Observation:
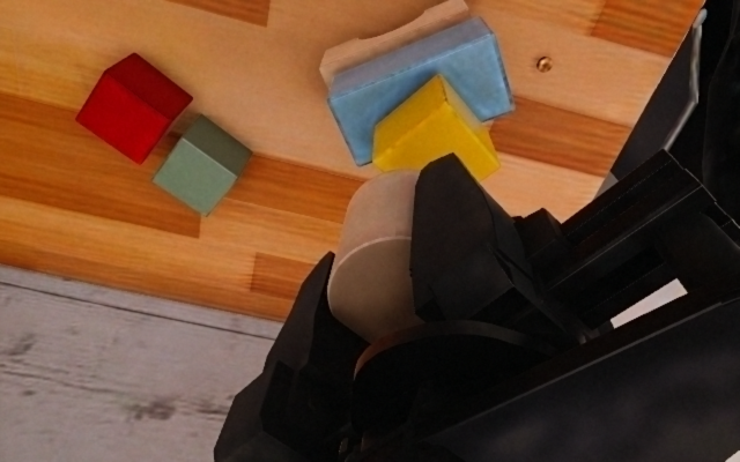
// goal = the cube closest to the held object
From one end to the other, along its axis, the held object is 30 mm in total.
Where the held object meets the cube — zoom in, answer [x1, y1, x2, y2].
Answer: [180, 0, 610, 430]
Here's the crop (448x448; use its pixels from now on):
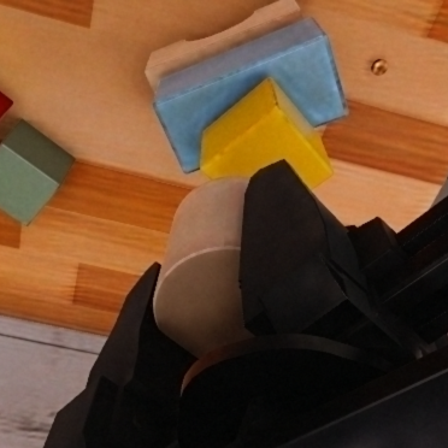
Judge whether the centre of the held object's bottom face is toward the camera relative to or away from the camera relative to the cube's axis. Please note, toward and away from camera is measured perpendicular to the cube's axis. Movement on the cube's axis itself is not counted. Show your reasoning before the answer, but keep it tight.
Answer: Leading end at [235, 231], cube at [267, 172]
Gap along the axis ≈ 40.3 mm
Pushed straight on, it lands at [232, 158]
Its miss has a component of 18.1 px toward the camera
Scale that way ≈ 3.07 px/mm
Offset = 18.1 / 3.07 = 5.9 mm
Answer: toward
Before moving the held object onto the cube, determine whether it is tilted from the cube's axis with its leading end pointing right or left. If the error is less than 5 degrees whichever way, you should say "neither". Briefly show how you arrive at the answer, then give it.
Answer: Leading end at [235, 231]
30 mm back along its center line: [232, 313]
If it were straight, that would be at [239, 317]
The difference has a component of 5.7 px left
At about 5.4 px/mm, that's 5.7 / 5.4 = 1.1 mm
Its rear end leans asin(1.1 / 30) = 2° that way, so its leading end points right
Answer: neither
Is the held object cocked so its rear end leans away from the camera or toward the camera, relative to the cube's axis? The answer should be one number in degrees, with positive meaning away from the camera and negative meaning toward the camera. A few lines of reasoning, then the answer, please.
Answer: If it were straight, the held object would be seen about 32° from end-on
It's seen about 30° from end-on
Its rear end leans 32 - 30 = 2° toward the camera, so its leading end points away from the camera
Answer: -2
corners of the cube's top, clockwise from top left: [198, 169], [277, 105], [336, 175], [258, 230]
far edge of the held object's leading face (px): [241, 282]
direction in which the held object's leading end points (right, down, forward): [0.08, -0.52, 0.85]
